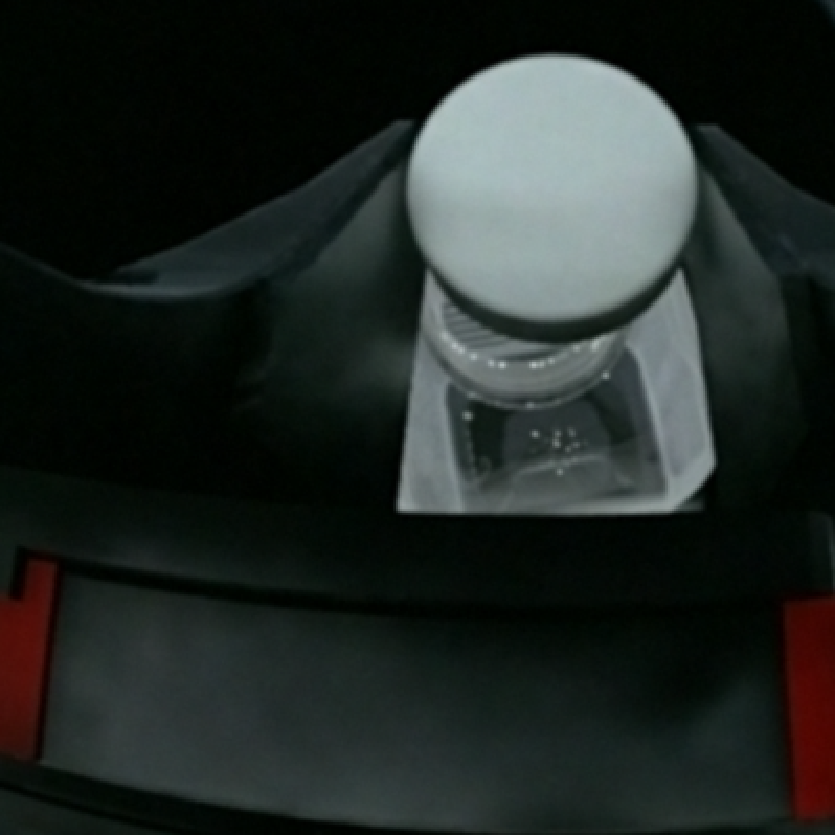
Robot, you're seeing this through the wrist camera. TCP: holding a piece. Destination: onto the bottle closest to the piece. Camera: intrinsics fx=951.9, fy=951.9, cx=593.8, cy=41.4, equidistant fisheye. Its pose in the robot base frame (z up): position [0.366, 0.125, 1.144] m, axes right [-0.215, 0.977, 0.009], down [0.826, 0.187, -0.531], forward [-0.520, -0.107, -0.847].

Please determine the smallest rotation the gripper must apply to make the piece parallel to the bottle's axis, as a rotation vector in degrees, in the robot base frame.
[0, 0, 0]
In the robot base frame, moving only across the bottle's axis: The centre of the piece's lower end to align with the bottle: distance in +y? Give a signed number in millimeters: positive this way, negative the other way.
-6.8
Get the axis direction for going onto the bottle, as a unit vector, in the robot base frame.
[0.00, 0.00, -1.00]
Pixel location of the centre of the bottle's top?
[517, 271]
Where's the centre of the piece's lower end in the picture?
[553, 212]
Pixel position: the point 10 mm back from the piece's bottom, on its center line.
[551, 185]
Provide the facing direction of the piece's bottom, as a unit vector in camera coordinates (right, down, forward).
[-0.01, 0.53, 0.85]
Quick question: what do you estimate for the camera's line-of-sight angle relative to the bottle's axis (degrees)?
18.7
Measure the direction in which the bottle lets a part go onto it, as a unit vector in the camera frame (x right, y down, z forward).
[-0.01, 0.53, 0.85]
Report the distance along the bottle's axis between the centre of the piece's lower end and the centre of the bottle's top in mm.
27.0 mm
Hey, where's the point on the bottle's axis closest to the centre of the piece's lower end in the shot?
[505, 212]
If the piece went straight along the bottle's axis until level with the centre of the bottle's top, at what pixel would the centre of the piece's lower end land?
[558, 271]
